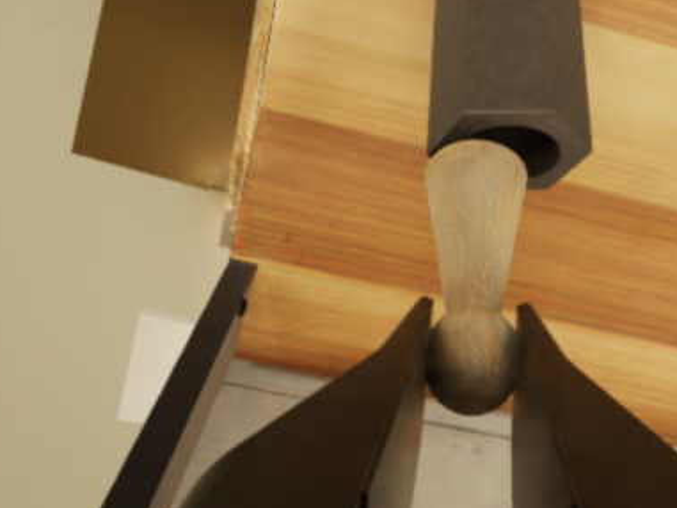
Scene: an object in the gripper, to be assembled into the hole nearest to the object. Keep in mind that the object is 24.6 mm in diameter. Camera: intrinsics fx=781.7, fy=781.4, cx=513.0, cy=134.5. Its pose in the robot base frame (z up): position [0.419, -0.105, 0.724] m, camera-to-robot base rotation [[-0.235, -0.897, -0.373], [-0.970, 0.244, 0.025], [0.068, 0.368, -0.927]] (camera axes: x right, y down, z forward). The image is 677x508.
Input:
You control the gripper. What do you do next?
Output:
Tilt the object's back end 14° away from the viewer, pivoting on its leading end. Move the object 8.2 mm to the right and 0.5 mm away from the viewer. Then push it straight in.
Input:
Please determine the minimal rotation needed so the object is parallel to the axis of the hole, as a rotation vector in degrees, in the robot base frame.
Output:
[-4, -14, 1]
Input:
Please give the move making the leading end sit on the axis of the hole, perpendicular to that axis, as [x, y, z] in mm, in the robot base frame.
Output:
[-2.4, -7.8, 0.1]
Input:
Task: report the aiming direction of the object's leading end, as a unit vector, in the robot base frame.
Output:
[0.33, -0.12, -0.94]
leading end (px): [476, 175]
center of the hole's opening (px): [509, 154]
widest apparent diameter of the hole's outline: 102 px
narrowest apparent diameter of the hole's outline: 55 px
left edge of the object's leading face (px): [425, 175]
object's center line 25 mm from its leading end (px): [474, 256]
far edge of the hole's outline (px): [508, 180]
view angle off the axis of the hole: 57°
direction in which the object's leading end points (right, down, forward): [-0.02, -0.67, 0.74]
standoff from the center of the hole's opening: 6.4 mm
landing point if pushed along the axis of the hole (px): [476, 153]
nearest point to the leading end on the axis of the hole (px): [509, 176]
